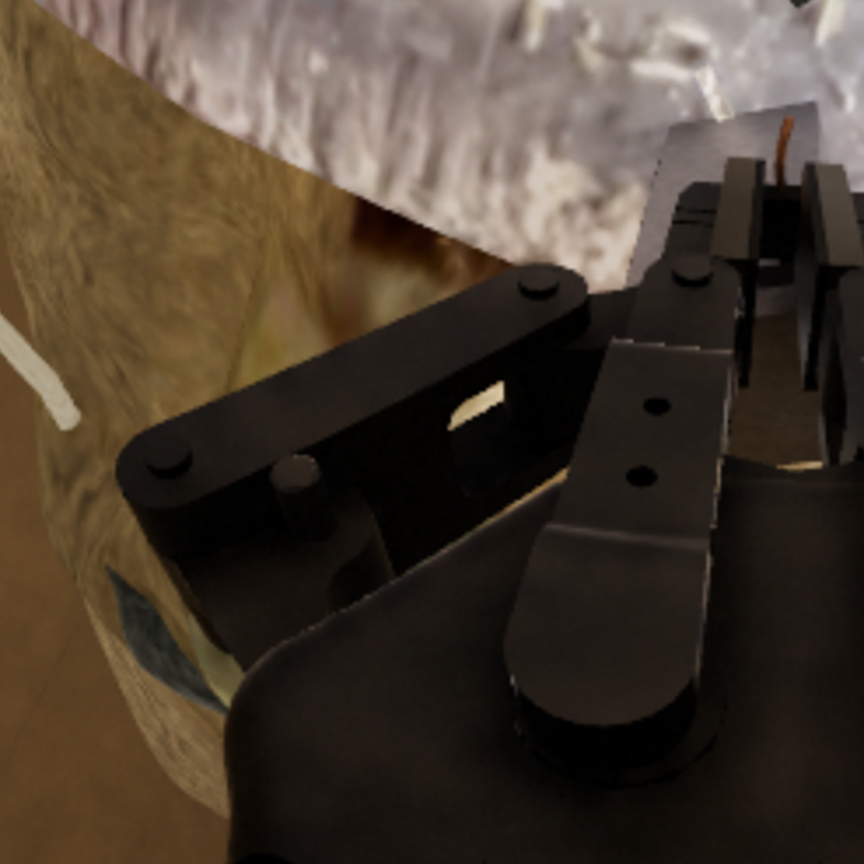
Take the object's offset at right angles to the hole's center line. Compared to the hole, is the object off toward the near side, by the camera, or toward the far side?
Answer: Toward the far side, 3.0 mm.
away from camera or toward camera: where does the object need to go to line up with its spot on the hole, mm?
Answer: toward camera, 3.0 mm
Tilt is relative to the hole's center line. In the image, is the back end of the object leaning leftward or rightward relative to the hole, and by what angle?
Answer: Rightward, 15°
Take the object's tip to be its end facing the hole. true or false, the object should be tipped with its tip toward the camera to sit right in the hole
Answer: true
